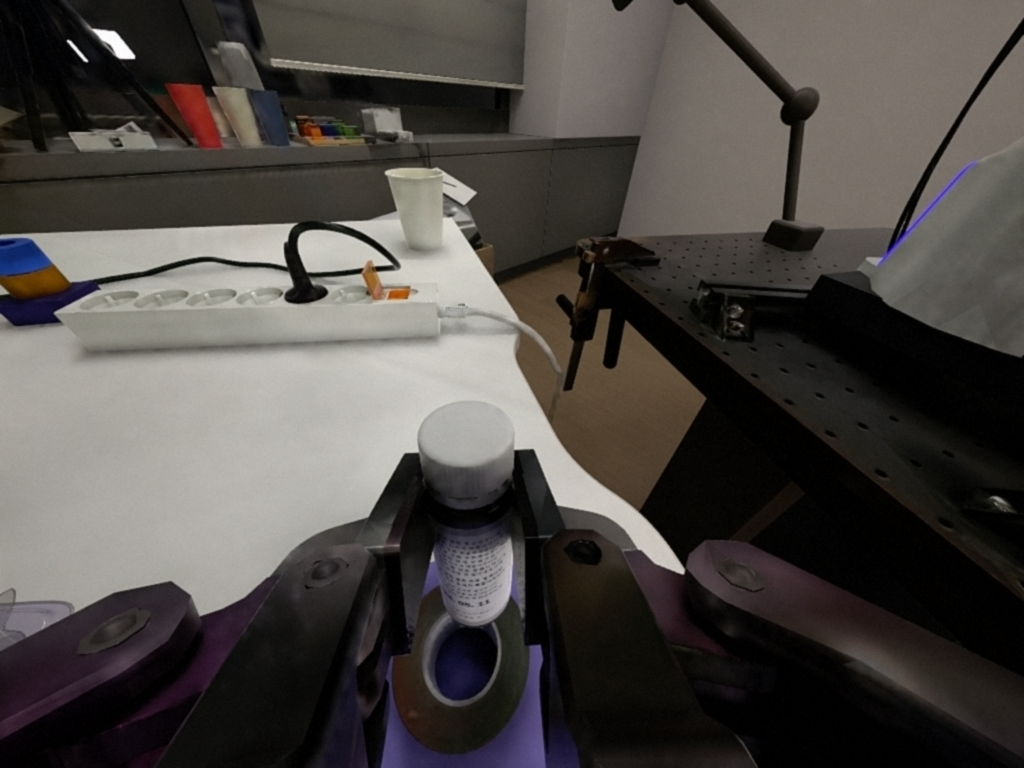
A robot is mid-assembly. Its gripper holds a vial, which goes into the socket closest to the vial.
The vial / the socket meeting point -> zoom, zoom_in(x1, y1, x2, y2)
zoom_in(230, 348, 650, 768)
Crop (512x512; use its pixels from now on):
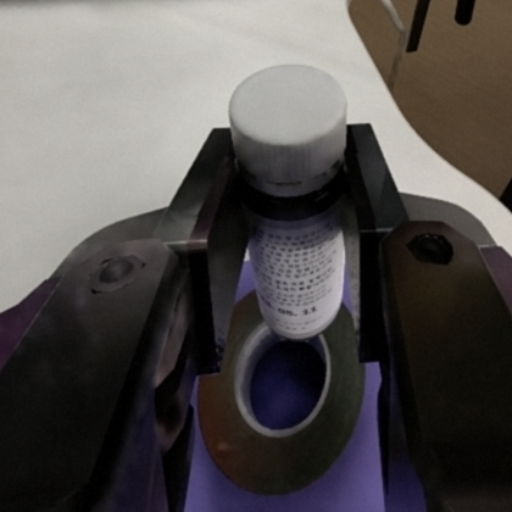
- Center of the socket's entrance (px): x=283, y=369
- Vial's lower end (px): x=301, y=295
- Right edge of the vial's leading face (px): x=341, y=295
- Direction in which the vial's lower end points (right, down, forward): [-0.03, 0.82, 0.57]
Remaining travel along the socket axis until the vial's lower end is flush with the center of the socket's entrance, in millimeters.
Hard to tell when looking along the axis: probably 12 to 29 mm. A look from the side would settle it.
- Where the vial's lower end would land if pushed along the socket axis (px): x=304, y=322
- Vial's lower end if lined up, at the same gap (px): x=276, y=347
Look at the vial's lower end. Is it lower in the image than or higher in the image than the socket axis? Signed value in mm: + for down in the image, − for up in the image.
-12
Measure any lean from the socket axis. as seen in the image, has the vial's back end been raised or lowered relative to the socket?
it's been raised.
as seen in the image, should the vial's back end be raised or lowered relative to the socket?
it should be lowered.
